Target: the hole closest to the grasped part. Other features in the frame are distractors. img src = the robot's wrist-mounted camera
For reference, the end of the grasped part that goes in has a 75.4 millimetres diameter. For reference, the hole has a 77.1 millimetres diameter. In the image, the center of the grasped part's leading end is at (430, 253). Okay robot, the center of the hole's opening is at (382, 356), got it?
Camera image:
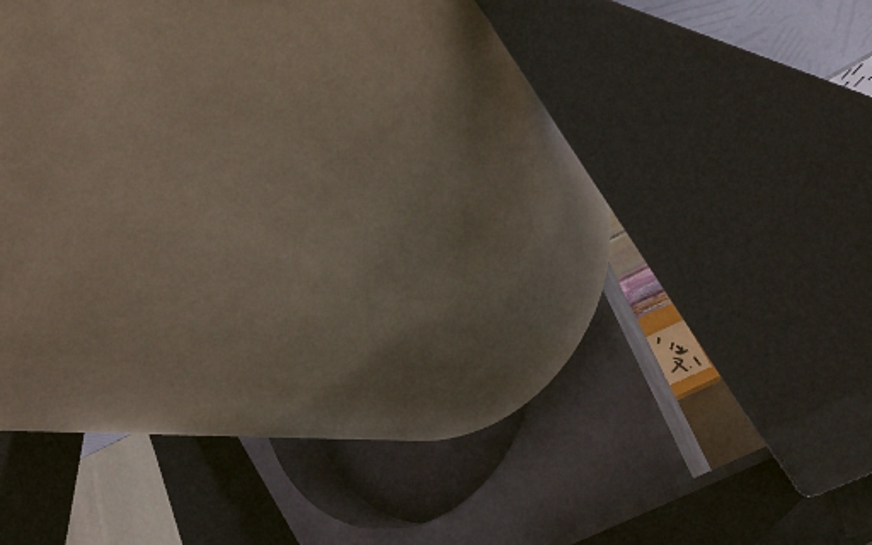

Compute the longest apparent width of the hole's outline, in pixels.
333 px
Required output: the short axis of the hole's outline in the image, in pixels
269 px
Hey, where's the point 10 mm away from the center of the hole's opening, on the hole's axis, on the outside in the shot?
(357, 349)
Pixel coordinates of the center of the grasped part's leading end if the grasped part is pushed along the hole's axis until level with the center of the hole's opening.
(470, 274)
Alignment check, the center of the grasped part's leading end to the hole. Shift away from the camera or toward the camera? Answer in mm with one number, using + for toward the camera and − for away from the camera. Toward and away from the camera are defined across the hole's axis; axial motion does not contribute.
-14.7
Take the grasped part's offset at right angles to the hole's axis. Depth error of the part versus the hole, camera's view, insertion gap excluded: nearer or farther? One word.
nearer
